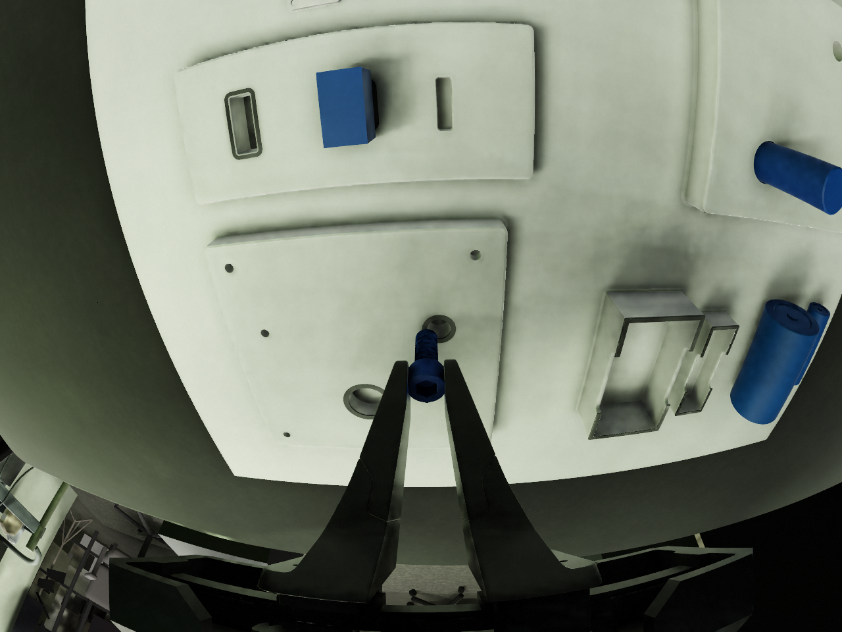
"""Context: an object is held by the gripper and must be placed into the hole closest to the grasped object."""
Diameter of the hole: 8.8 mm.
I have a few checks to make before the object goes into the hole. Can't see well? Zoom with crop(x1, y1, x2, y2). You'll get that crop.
crop(380, 280, 490, 390)
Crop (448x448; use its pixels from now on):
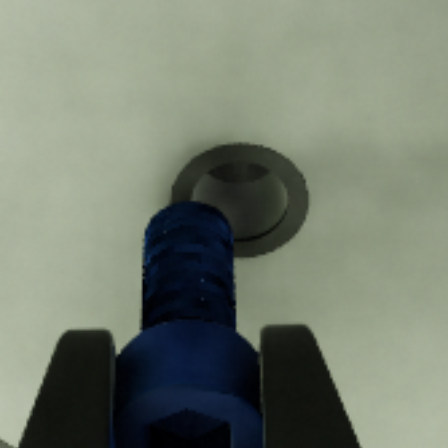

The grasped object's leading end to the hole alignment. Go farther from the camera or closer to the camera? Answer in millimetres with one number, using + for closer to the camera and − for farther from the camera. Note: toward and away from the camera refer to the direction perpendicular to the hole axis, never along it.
2.6

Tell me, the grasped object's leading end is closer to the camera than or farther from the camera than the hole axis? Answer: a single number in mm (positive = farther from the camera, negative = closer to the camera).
2.6

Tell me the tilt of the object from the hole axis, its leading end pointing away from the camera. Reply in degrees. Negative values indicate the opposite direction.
-0.1

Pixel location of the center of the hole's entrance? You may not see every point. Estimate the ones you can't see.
[239, 202]

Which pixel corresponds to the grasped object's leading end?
[188, 233]

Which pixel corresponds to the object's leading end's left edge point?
[143, 234]

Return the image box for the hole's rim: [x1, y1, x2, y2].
[191, 161, 288, 242]

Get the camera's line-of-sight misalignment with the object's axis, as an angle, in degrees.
35.2 degrees

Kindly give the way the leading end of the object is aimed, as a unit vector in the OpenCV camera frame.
[0.01, -0.53, 0.85]

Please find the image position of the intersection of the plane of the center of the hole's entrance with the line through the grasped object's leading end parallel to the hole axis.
[188, 225]
